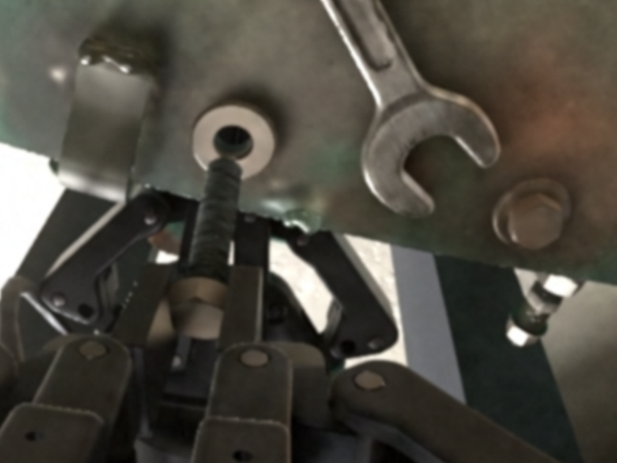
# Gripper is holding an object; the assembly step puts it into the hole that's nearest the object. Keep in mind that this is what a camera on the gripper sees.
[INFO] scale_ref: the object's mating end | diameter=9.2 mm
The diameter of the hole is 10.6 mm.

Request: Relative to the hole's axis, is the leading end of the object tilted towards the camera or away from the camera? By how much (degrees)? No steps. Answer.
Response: towards, 16.1 deg

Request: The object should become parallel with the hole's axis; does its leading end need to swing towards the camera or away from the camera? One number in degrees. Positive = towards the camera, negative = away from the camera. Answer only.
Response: -16.1
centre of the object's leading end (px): (225, 168)
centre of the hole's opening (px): (233, 143)
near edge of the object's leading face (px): (228, 155)
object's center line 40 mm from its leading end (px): (203, 296)
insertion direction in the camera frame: [0.08, -0.33, 0.94]
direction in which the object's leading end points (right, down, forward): [0.09, -0.58, 0.81]
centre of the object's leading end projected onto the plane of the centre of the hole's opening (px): (231, 143)
